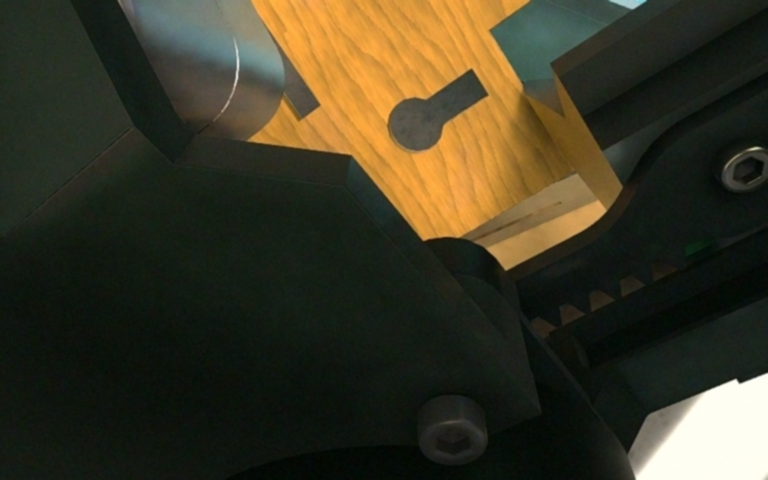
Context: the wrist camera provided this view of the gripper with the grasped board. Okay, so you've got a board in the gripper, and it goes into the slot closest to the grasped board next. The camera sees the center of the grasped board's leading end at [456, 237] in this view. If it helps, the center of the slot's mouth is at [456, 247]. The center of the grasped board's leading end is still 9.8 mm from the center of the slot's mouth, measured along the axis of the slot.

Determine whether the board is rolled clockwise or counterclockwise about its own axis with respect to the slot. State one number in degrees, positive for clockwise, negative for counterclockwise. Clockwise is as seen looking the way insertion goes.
7
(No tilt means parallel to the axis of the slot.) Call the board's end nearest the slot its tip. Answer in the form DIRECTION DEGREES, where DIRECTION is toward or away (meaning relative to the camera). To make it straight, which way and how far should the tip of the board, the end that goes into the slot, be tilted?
toward 2
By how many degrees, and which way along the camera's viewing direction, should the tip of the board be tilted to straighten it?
2° toward the camera
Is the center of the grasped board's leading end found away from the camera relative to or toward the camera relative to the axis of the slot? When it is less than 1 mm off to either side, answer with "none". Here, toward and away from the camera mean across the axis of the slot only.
Toward
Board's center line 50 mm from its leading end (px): [353, 84]
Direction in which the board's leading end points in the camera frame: [0.56, 0.81, 0.17]
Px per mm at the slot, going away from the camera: 0.7
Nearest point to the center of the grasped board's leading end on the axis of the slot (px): [444, 221]
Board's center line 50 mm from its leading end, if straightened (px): [377, 70]
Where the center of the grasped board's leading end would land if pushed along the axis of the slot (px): [470, 268]
